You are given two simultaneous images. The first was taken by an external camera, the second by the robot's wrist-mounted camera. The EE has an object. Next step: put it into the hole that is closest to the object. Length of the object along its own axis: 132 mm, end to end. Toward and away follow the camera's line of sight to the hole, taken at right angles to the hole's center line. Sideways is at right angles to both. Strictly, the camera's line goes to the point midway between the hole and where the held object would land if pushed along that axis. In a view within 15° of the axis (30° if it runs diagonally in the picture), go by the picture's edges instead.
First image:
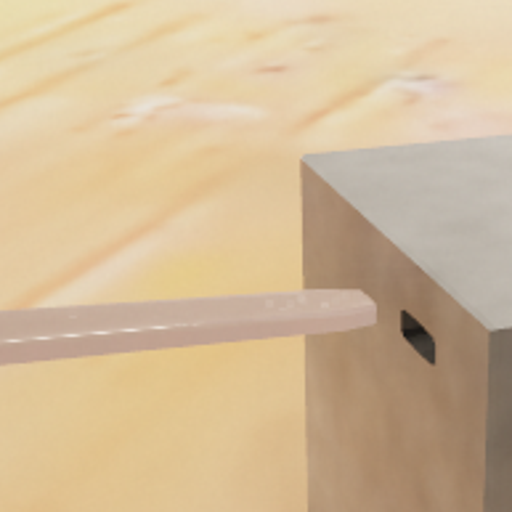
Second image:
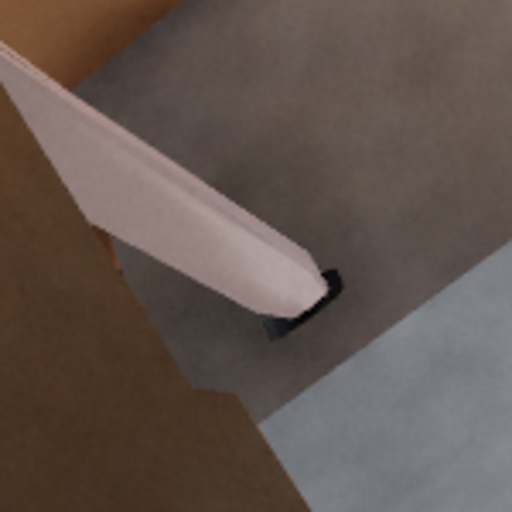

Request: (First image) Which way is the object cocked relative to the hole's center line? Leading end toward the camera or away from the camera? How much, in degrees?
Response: Away, 5°

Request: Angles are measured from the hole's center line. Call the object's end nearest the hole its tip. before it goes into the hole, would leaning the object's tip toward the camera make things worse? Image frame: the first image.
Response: no

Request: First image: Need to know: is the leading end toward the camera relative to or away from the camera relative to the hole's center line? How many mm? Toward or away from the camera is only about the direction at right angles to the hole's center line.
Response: 0 mm

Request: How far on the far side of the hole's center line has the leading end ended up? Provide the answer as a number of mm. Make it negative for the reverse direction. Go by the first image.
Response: 0

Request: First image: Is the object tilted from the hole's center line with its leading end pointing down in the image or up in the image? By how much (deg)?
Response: Down, 4°

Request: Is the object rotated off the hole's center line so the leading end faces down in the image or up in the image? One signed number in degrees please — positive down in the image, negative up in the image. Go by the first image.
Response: 4
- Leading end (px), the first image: (366, 307)
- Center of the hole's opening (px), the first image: (418, 337)
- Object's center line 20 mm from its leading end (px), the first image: (101, 328)
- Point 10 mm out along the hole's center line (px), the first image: (295, 358)
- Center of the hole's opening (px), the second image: (303, 304)
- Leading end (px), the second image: (305, 296)
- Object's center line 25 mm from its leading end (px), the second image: (87, 163)
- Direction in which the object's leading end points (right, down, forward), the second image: [0.61, 0.46, 0.65]
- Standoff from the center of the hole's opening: 4 mm
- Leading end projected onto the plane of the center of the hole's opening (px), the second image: (333, 318)
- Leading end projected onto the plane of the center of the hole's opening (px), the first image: (410, 300)
